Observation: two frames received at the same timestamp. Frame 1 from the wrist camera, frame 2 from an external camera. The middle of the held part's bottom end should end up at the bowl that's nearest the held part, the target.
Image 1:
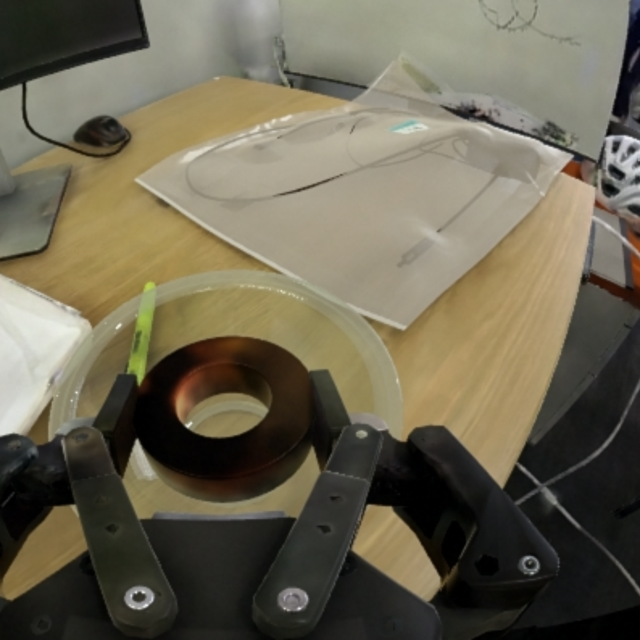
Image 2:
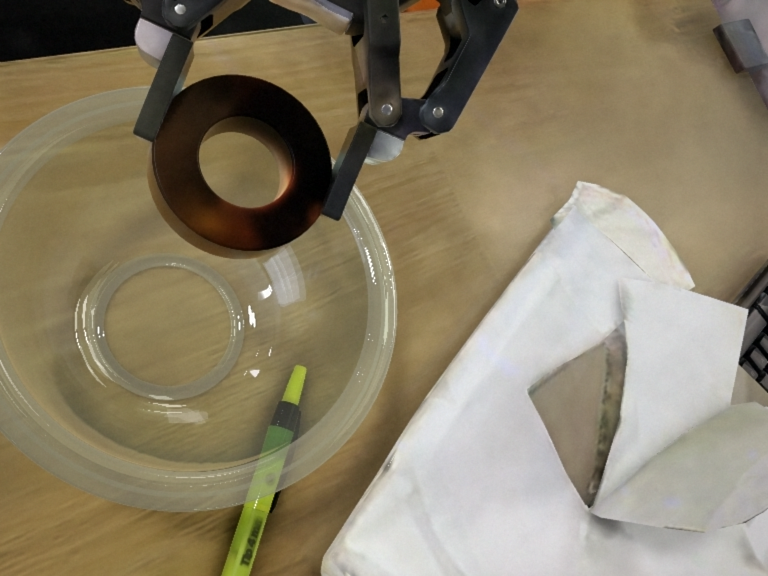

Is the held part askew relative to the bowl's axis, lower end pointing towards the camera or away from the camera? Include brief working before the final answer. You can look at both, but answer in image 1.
If it were straight, the held part would be seen about 27° from end-on
It's seen about 36° from end-on
Its top leans 36 - 27 = 9° away from the camera, so its lower end points towards the camera
Final answer: towards

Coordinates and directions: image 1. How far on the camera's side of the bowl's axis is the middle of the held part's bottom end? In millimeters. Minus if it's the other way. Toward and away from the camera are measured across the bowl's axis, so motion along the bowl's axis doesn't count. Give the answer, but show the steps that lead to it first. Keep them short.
Image 1: lower end at (227,427), bowl at (222,393)
Image 2: lower end at (236,175), bowl at (202,278)
Let g be the gap along the axis, d the offset away from image 1's camera, and s the offset to the right in image 1
s ≈ -0.9 mm
In image 1 it looks -13.4 mm out along the axis: 0.52 g + 0.85 d = -13.4
In image 2 it looks 39.3 mm out along the axis: 0.37 g - 0.84 d - 0.41 s = 39.3
Solving: g = 29.1 mm, d = -33.5 mm
Final answer: 33.5
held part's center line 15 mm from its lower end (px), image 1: (223,403)
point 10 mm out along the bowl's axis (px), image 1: (220,382)
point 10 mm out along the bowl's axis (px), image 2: (207,271)
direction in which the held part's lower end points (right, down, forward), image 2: [-0.42, 0.13, 0.90]
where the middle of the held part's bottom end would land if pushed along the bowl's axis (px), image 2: (217,204)
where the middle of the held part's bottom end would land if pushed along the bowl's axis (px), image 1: (234,456)

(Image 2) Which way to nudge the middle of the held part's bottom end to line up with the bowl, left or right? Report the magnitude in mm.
left, 3.6 mm

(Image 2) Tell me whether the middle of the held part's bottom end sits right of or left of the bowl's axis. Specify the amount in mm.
right, 3.6 mm

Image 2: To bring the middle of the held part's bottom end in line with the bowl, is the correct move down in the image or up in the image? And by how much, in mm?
down, 33.6 mm

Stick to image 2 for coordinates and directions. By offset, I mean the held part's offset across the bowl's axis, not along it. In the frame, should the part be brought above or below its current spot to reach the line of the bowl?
Below

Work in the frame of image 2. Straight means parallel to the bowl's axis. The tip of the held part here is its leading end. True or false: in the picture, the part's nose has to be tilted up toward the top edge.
False
